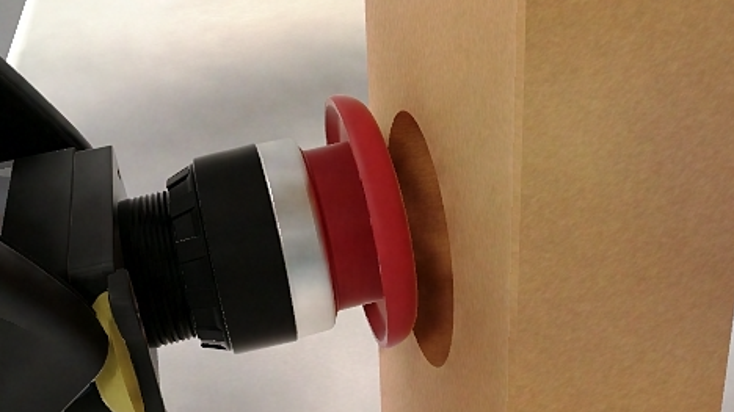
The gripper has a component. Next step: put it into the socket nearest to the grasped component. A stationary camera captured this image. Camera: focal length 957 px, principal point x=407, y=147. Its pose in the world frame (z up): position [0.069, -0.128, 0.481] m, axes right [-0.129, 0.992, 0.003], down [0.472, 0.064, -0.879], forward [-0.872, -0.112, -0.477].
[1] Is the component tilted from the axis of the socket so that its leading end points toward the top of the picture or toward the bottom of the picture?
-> Up
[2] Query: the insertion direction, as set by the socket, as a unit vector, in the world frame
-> [-0.37, 0.93, 0.00]
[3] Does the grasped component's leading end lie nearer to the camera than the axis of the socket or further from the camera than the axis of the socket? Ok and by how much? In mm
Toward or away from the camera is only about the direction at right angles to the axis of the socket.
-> Nearer, 3 mm
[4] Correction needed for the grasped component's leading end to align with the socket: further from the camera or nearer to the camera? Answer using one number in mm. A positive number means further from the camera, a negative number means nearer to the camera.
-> +3
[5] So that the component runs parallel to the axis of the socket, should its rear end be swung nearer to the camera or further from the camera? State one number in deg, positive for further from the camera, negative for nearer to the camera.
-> -2
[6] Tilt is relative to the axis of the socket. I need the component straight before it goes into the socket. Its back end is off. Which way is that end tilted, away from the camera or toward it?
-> Away from the camera.
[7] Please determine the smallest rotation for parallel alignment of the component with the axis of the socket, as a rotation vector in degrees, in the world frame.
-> [-5, -2, -1]
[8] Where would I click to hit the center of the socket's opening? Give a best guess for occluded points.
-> x=416, y=237
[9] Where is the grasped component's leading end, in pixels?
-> x=391, y=213
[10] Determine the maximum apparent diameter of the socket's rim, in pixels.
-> 258 px
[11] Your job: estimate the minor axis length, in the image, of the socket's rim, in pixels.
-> 57 px
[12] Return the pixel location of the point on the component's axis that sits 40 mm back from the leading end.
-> x=119, y=275
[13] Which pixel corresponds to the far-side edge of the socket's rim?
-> x=391, y=239
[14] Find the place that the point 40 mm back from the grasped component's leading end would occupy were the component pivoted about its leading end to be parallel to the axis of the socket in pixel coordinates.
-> x=114, y=250
